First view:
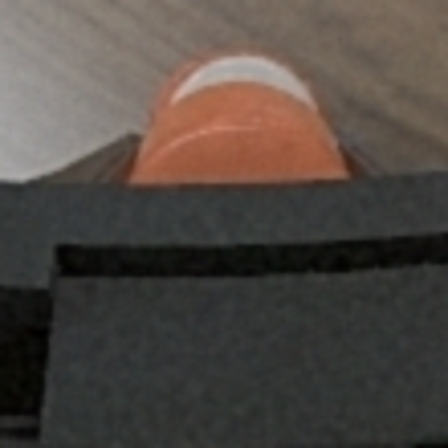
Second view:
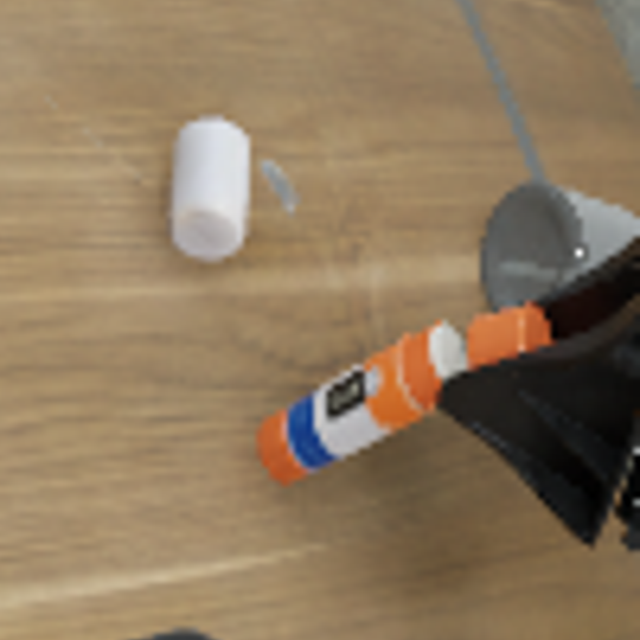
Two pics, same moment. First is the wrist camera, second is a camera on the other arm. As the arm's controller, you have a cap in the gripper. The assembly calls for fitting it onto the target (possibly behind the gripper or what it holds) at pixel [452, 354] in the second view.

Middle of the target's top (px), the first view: (243, 131)
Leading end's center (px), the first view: (239, 177)
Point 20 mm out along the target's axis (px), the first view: (254, 127)
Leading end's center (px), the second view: (484, 358)
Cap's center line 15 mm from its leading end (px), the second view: (517, 350)
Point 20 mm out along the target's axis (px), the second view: (492, 330)
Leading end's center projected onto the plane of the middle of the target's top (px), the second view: (460, 372)
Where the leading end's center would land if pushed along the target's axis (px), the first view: (233, 176)
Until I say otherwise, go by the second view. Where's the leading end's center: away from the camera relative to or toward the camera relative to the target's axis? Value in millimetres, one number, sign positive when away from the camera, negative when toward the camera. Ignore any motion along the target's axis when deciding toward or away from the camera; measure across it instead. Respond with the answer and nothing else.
1
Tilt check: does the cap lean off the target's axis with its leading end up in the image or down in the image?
Up
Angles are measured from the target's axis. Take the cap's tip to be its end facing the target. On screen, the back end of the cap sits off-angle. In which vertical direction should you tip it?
Up
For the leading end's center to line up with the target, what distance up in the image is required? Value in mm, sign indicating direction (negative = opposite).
7
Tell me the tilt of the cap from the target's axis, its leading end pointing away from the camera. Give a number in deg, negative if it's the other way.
-1
